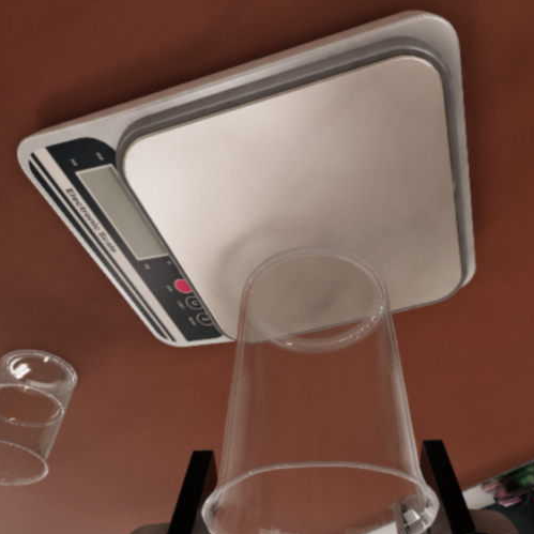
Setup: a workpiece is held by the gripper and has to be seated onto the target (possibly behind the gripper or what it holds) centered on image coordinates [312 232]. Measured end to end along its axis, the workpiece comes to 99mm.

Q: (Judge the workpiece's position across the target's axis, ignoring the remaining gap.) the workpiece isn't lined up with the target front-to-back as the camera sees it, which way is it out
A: back, away from the camera
